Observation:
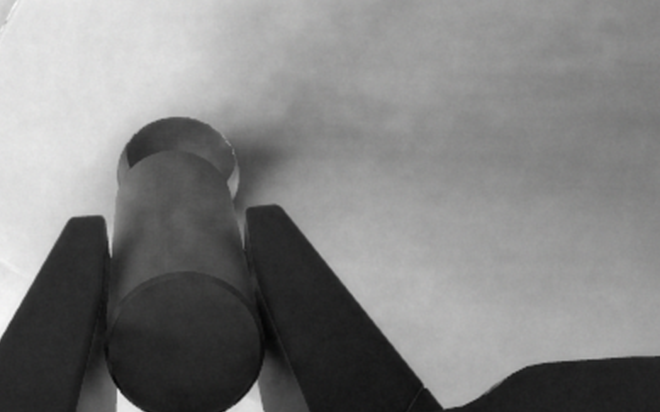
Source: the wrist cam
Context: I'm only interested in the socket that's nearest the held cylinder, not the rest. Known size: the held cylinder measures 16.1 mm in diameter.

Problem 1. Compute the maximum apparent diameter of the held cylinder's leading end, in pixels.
117 px

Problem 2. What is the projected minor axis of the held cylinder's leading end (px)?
111 px

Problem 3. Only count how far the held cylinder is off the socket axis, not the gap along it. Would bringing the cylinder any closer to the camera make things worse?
No

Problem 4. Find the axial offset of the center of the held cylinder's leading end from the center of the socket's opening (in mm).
4 mm

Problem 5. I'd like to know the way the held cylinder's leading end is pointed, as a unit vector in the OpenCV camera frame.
[0.01, -0.22, 0.98]

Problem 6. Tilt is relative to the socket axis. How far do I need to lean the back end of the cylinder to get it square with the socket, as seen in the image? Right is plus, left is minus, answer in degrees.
-4°

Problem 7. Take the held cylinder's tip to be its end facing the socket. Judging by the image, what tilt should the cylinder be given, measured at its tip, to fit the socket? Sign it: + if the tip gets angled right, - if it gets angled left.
4°

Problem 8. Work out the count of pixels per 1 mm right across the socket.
7.1

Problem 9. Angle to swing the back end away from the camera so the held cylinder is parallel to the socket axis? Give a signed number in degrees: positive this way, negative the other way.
+1

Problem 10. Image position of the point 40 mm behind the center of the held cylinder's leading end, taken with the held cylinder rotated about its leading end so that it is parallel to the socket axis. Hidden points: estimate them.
(157, 320)

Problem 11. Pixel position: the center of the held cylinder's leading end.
(173, 206)

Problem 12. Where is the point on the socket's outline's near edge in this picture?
(186, 117)

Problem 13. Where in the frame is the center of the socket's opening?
(178, 175)

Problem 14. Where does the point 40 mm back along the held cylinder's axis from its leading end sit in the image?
(181, 315)

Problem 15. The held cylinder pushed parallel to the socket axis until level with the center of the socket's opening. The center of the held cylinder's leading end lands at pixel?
(174, 197)
